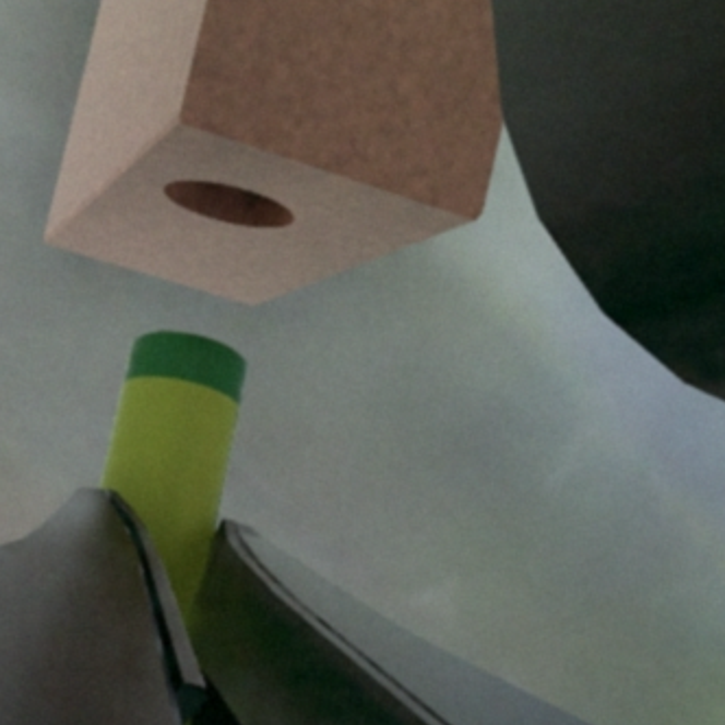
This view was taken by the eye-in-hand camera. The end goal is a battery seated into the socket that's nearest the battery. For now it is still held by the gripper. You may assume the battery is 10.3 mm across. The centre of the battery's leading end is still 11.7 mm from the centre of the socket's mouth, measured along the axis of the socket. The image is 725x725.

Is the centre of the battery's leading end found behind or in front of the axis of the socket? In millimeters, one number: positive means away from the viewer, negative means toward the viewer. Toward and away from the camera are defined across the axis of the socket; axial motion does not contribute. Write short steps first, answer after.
Leading end at (193, 340), socket at (228, 204)
Gap along the axis ≈ 11.7 mm
Pushed straight in, it lands at (224, 209)
Its miss has a component of 5.6 px away from the viewer
Scale that way ≈ 3.15 px/mm
Offset = 5.6 / 3.15 = 1.8 mm
Final answer: 1.8
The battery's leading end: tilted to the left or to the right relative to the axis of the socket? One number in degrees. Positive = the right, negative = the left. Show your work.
Leading end at (193, 340)
10 mm back along its center line: (169, 450)
If it were straight, that would be at (166, 453)
The difference has a component of 2.6 px to the right
At about 11.77 px/mm, that's 2.6 / 11.77 = 0.2 mm
Its back end leans asin(0.2 / 10) = 1° that way, so its leading end points to the left
Final answer: -1
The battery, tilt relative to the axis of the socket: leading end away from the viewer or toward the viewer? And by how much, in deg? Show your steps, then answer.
Leading end at (193, 340)
10 mm back along its center line: (169, 450)
If it were straight, that would be at (166, 453)
The difference has a component of 1.9 px toward the viewer
At about 1.11 px/mm, that's 1.9 / 1.11 = 1.7 mm
Its back end leans asin(1.7 / 10) = 10° that way, so its leading end points away from the viewer
Final answer: away, 10°
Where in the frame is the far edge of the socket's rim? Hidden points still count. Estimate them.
(224, 221)
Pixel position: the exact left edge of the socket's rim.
(163, 189)
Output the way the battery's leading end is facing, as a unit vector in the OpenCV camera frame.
[0.20, -0.95, 0.22]
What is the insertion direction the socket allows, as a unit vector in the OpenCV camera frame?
[0.23, -0.97, 0.05]
